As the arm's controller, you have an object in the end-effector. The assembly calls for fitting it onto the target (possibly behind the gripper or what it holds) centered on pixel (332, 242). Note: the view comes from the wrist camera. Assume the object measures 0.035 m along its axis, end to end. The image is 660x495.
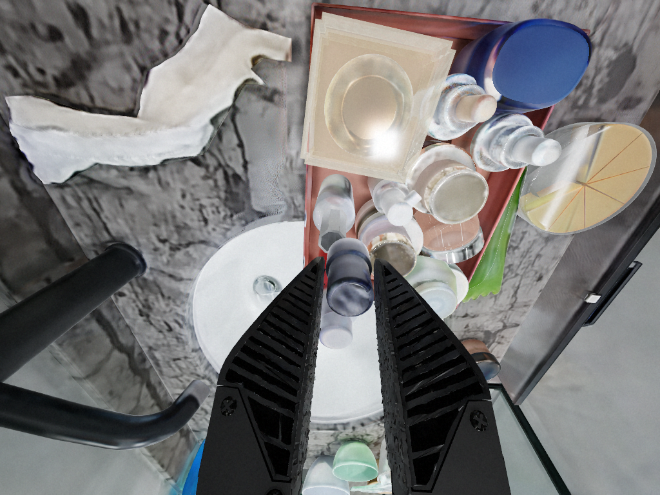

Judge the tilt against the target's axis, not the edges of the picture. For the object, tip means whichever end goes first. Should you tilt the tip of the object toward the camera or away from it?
toward
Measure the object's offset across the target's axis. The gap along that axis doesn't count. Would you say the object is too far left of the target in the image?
No
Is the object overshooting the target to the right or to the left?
right
